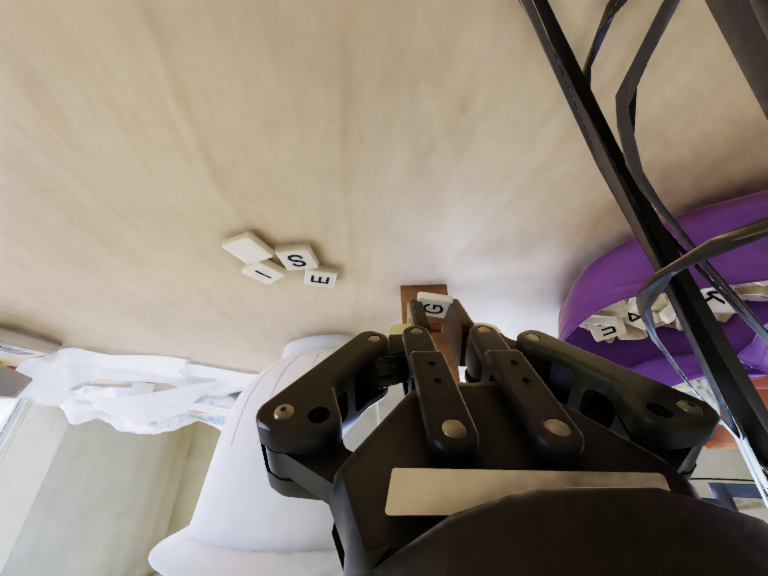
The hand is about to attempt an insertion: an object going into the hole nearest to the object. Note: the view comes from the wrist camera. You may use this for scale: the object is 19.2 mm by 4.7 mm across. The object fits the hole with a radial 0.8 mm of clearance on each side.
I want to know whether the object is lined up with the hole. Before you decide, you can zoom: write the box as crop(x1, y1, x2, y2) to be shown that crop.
crop(380, 260, 480, 360)
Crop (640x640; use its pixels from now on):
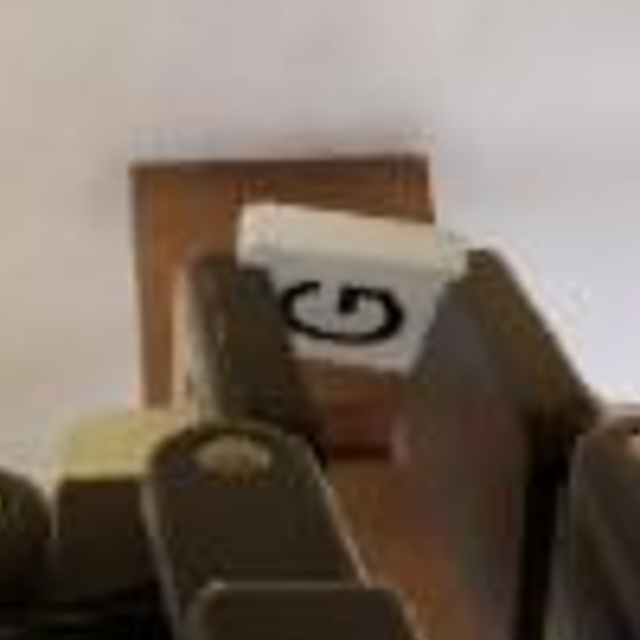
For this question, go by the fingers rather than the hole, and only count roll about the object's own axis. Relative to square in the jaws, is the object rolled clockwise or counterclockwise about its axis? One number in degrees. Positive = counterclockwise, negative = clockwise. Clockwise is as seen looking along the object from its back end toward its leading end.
-11
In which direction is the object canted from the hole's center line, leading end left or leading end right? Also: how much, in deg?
Right, 1 degree
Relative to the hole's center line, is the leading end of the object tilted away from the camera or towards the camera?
Towards
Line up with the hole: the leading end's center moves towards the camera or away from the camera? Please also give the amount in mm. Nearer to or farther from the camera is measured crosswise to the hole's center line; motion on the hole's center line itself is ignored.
Towards, 3.3 mm
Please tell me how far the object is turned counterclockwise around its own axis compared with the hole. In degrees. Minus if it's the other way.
-11
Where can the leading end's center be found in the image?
(330, 343)
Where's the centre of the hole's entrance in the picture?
(306, 434)
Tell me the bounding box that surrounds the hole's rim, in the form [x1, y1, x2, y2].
[200, 401, 414, 466]
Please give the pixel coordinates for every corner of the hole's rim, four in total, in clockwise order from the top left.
(200, 407), (407, 401), (414, 461), (204, 466)
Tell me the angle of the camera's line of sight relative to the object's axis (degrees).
30 degrees
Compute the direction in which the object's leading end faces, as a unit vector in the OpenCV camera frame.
[0.02, 0.56, 0.83]
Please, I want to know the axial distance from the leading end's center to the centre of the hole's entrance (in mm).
14.8 mm
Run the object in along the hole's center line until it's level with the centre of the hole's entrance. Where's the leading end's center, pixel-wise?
(313, 404)
